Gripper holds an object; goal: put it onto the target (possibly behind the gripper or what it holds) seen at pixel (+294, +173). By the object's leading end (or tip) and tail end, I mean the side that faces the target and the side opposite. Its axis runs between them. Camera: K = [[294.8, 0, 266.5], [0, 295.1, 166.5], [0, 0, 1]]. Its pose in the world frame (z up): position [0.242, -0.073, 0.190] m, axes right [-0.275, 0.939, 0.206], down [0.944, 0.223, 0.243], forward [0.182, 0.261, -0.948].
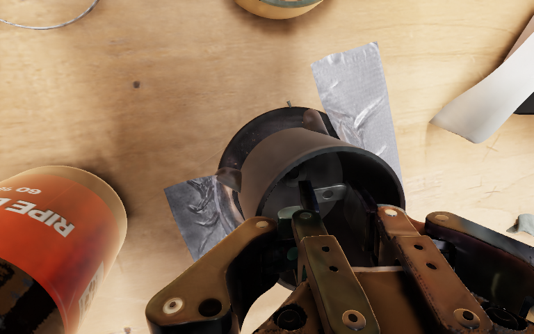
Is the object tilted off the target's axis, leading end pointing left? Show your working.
Leading end at [326, 191]
10 mm back along its center line: [330, 202]
If it were straight, that would be at [334, 197]
The difference has a component of 3.5 px left
At about 1.73 px/mm, that's 3.5 / 1.73 = 2.0 mm
Its tail end leans asin(2.0 / 10) = 12° that way, so its leading end points right
Final answer: no
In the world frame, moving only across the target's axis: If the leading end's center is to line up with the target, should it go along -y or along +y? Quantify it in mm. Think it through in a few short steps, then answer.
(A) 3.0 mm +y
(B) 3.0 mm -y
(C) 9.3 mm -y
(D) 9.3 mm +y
Move right ≈ -9.1 mm, along [-0.28, 0.96, 0.00]
Move toward the bottom of the picture ≈ -2.0 mm, along [0.96, 0.28, 0.00]
y: -9.1 × 0.96 + -2.0 × 0.28 = -9.3 mm
Final answer: C
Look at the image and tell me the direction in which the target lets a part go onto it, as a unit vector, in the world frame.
[0.00, 0.00, -1.00]
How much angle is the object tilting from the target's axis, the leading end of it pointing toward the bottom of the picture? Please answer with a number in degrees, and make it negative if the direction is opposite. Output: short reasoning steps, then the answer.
Leading end at [326, 191]
10 mm back along its center line: [330, 202]
If it were straight, that would be at [334, 197]
The difference has a component of 4.1 px toward the bottom of the picture
At about 1.74 px/mm, that's 4.1 / 1.74 = 2.4 mm
Its tail end leans asin(2.4 / 10) = 14° that way, so its leading end points toward the top of the picture
Final answer: -14
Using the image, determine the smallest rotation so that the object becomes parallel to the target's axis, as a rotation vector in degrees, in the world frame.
[-7, -17, 0]
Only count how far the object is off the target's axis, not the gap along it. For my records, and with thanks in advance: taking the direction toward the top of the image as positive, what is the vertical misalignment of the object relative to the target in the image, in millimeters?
-2.0 mm
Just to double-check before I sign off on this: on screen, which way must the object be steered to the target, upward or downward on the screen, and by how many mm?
Upward, 2.0 mm
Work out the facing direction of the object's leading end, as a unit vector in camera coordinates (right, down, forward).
[0.00, -0.47, 0.88]
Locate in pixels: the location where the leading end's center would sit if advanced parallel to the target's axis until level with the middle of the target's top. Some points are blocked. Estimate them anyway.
[307, 175]
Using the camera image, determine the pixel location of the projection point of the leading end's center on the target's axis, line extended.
[311, 189]
